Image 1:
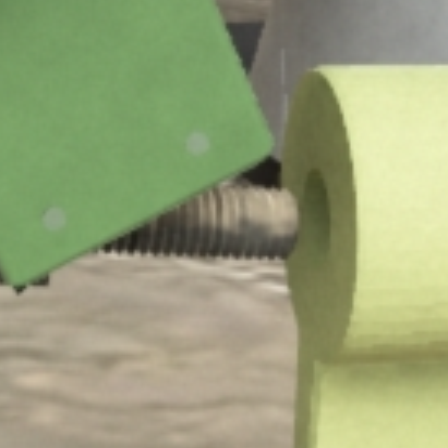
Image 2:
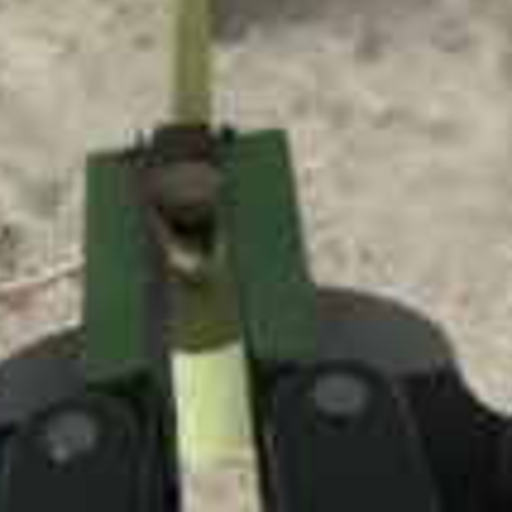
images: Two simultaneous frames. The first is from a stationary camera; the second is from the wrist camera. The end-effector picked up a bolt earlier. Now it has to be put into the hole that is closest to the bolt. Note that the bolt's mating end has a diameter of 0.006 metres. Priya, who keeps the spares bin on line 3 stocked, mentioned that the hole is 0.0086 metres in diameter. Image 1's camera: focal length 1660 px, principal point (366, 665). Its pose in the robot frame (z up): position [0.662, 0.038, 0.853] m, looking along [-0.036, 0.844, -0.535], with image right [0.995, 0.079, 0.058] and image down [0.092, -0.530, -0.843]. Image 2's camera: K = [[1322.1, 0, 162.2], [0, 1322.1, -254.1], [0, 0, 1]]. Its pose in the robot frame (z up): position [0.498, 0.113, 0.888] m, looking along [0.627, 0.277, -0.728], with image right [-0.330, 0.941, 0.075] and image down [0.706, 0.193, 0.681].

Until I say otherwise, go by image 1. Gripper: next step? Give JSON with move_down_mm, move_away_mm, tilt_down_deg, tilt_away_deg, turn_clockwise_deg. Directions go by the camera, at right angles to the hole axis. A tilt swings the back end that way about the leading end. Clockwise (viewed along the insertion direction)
{"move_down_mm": -0.3, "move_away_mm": -0.2, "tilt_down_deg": 4, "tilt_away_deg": 2, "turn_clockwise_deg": 0}
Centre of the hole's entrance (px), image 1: (316, 220)
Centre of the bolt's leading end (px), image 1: (290, 225)
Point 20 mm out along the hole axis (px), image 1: (78, 228)
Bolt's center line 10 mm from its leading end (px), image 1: (173, 220)
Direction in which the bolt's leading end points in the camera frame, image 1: [0.94, -0.05, 0.33]
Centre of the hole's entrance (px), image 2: (191, 258)
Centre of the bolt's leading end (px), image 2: (191, 247)
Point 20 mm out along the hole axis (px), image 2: (187, 179)
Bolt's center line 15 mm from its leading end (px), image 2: (187, 198)
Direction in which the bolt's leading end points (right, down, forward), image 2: [0.05, 0.67, 0.74]
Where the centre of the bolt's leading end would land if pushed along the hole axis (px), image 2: (191, 255)
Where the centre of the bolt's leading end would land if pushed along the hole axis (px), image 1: (315, 224)
